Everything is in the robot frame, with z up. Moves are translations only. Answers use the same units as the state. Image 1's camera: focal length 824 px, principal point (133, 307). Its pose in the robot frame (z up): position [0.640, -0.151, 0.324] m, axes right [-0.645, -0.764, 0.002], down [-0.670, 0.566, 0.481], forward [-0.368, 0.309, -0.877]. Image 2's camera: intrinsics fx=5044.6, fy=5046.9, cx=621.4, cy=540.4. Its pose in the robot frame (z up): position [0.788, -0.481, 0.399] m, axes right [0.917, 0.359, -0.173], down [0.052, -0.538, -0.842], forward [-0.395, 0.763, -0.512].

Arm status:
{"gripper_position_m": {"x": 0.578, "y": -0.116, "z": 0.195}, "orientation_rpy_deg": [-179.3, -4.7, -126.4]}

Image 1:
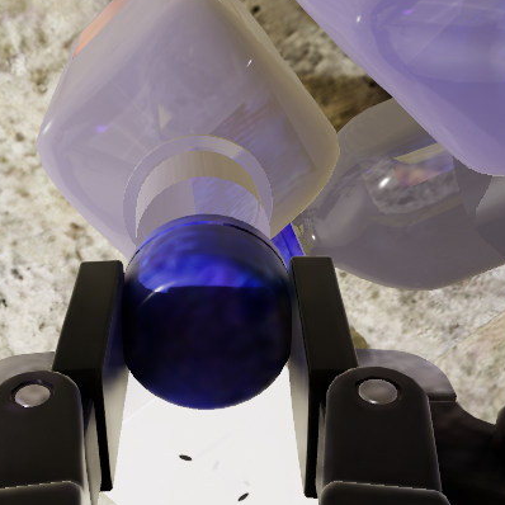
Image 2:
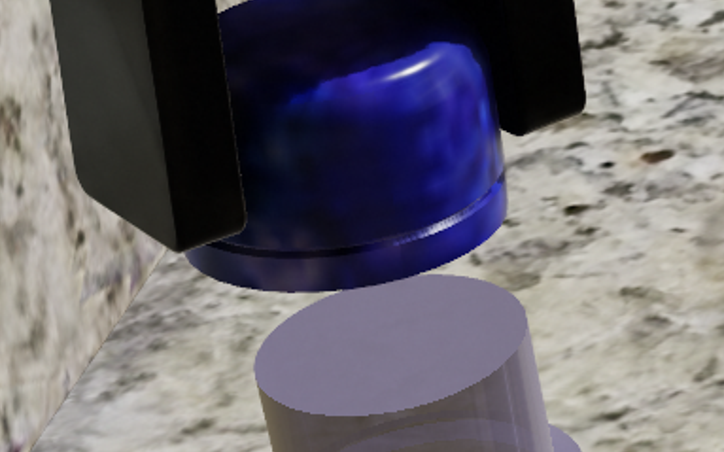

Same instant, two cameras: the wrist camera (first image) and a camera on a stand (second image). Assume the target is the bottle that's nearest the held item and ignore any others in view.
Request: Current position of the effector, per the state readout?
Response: {"x": 0.578, "y": -0.116, "z": 0.195}

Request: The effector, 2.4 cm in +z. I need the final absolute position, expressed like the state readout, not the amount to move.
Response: {"x": 0.578, "y": -0.116, "z": 0.219}
